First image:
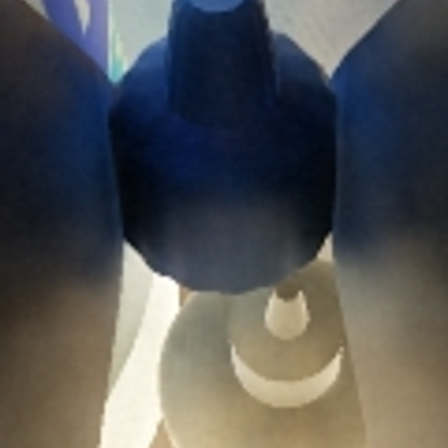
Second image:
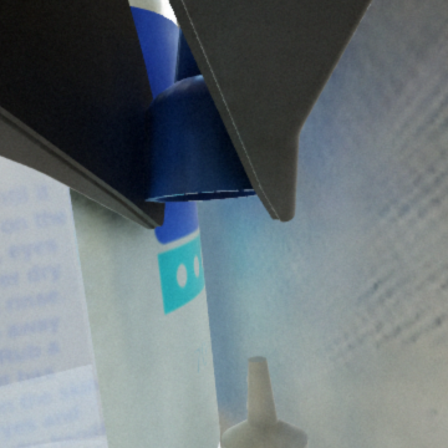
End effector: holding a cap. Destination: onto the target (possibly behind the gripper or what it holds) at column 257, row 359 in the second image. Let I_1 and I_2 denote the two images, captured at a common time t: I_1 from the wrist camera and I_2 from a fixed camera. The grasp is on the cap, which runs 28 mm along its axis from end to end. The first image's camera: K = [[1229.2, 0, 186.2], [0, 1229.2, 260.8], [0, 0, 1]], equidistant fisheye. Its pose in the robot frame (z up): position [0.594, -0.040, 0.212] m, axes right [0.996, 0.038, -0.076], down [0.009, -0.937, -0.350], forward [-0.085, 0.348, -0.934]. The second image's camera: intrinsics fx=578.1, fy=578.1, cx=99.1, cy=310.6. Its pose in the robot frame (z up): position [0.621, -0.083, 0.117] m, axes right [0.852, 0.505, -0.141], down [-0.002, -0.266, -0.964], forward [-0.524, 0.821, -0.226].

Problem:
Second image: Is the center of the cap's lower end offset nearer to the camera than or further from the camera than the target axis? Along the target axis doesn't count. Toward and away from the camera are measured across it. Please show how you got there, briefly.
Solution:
The second image: lower end at (208, 196), target at (257, 359)
The first image: lower end at (227, 195), target at (287, 288)
Let g be the gap along the axis, d the offset away from the second image's camera, and s the offset to the right in the second image
s ≈ -5.2 mm
In the second image it looks 25.6 mm out along the axis: 0.94 g + 0.33 d + 0.01 s = 25.6
In the first image it looks 8.3 mm out along the axis: 0.33 g + 0.9 d + 0.3 s = 8.3
Solving: g = 26.9 mm, d = 1.1 mm
Final answer: Further
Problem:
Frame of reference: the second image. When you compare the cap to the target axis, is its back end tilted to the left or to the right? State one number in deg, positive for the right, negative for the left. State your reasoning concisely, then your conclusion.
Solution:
Lower end at (208, 196)
10 mm back along its center line: (206, 130)
If it were straight, that would be at (202, 129)
The difference has a component of 4.0 px to the right
At about 6.71 px/mm, that's 4.0 / 6.71 = 0.6 mm
Its back end leans asin(0.6 / 10) = 3° that way, so its lower end points to the left
Final answer: 3
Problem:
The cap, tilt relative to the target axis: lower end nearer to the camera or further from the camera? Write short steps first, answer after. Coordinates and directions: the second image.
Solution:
If it were straight, the cap would be seen about 87° from end-on
It's seen about 94° from end-on
Its back end leans 94 - 87 = 7° further from the camera, so its lower end points nearer to the camera
Final answer: Nearer
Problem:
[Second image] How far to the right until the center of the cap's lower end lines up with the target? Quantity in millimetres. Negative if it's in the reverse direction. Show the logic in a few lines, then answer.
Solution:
Lower end at (208, 196), target at (257, 359)
Gap along the axis ≈ 26.7 mm
Pushed straight on, it lands at (224, 359)
Its miss has a component of 32.6 px to the left
Scale that way ≈ 6.27 px/mm
Offset = 32.6 / 6.27 = 5.2 mm
Final answer: 5.2
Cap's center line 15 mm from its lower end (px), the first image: (222, 96)
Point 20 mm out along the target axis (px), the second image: (246, 236)
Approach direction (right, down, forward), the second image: [0.14, 0.96, 0.23]
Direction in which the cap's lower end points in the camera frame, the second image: [0.06, 0.99, 0.12]
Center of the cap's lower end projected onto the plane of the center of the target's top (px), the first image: (238, 292)
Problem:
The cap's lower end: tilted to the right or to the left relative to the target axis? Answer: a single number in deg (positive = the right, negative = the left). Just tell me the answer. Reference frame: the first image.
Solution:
-1
